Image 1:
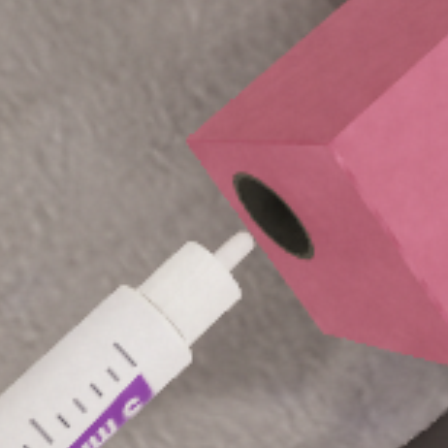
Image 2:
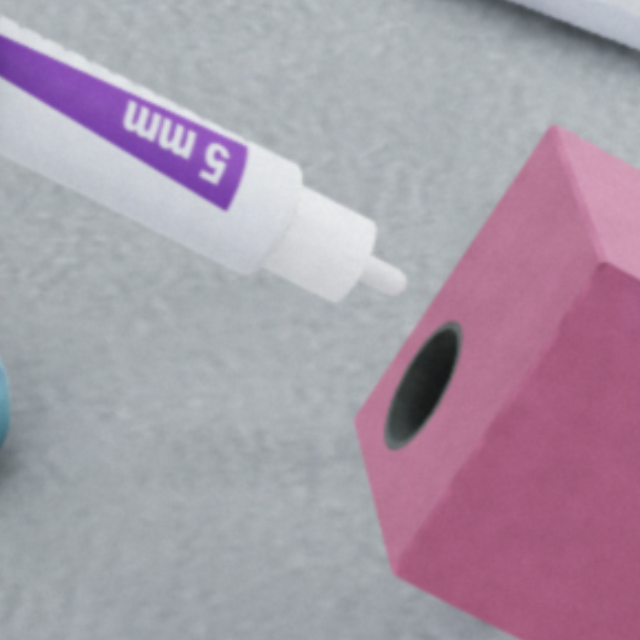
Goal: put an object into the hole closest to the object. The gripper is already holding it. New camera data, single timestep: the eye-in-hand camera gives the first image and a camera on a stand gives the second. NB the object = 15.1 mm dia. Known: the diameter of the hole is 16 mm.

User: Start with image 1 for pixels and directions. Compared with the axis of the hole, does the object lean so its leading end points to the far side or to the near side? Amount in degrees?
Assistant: 1° to the near side
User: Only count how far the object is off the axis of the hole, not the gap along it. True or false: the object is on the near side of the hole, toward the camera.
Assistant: True
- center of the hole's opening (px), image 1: (273, 216)
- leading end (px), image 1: (250, 235)
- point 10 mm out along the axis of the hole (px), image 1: (228, 257)
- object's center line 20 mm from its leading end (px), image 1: (154, 324)
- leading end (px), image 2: (404, 287)
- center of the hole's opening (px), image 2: (423, 385)
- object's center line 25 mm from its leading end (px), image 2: (233, 202)
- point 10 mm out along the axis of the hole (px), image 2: (356, 350)
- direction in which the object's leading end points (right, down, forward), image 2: [0.84, 0.42, 0.33]
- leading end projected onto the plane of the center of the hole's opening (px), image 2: (458, 315)
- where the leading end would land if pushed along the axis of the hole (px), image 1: (287, 201)
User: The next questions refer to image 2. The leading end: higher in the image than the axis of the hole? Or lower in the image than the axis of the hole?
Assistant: higher
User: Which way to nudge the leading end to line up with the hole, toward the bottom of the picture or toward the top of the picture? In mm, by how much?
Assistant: 9.8 mm down
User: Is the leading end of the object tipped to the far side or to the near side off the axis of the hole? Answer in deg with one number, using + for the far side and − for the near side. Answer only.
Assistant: 1
